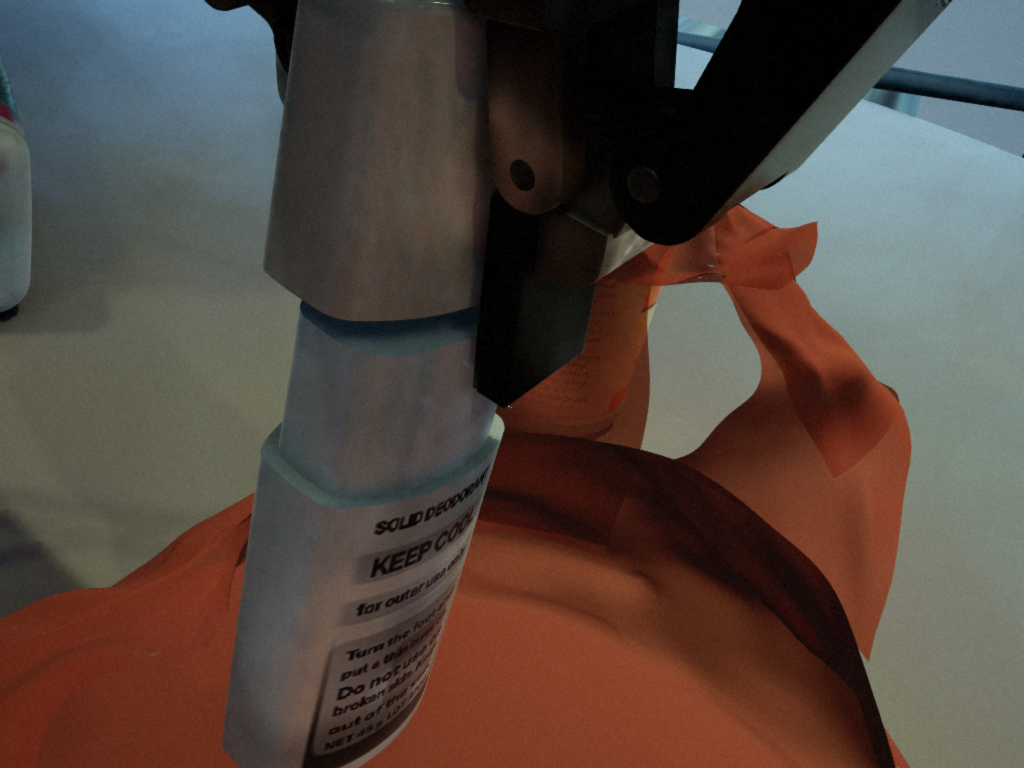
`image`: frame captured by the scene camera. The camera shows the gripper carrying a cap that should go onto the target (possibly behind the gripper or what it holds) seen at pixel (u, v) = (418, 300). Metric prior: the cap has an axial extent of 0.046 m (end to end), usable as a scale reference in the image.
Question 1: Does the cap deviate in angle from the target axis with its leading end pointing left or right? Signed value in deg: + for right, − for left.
0
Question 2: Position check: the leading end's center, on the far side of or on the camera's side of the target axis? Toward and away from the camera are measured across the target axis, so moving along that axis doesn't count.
Far side
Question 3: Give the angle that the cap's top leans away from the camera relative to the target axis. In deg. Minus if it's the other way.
0
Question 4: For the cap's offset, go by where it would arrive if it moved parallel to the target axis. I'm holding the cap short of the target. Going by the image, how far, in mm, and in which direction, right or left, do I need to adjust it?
3.5 mm, right
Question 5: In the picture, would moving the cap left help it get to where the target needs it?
No
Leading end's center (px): (403, 261)
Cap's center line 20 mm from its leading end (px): (427, 142)
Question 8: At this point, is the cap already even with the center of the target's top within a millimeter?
No
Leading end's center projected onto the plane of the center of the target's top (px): (397, 293)
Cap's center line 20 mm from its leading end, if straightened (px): (427, 141)
